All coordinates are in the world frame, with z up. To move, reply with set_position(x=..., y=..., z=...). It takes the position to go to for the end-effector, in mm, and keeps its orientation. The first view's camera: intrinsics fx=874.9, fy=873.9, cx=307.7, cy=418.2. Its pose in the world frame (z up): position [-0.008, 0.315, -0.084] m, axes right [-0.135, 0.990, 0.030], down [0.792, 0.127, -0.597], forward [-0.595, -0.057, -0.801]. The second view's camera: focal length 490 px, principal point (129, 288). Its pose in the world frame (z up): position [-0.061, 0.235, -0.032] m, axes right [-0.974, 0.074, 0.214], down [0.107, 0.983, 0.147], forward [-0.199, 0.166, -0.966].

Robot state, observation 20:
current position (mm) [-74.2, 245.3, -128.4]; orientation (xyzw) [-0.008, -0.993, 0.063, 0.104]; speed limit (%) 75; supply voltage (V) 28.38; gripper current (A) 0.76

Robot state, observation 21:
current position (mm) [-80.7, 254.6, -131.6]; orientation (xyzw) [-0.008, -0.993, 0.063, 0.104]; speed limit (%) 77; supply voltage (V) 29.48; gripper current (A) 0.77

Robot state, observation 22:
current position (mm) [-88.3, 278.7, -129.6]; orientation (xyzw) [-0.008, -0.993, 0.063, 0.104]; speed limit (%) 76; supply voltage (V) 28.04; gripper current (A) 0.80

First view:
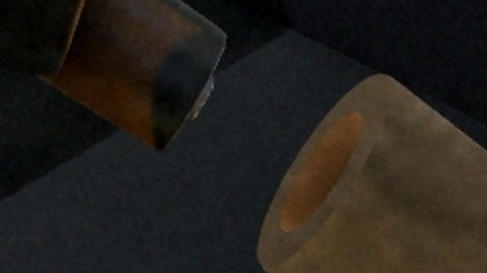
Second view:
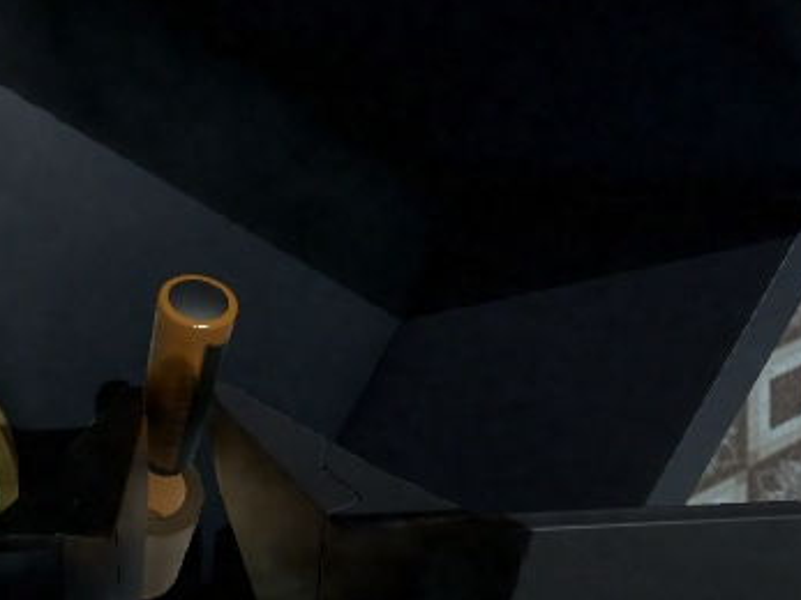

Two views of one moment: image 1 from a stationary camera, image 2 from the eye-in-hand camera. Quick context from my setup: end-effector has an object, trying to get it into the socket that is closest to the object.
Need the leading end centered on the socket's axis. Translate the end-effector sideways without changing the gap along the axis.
set_position(x=-87.5, y=279.6, z=-128.3)
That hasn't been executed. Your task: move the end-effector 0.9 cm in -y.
set_position(x=-88.3, y=269.7, z=-129.6)
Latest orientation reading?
[-0.008, -0.993, 0.063, 0.104]
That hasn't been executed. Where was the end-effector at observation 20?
[-74.2, 245.3, -128.4]
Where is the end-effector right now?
[-88.3, 278.7, -129.6]
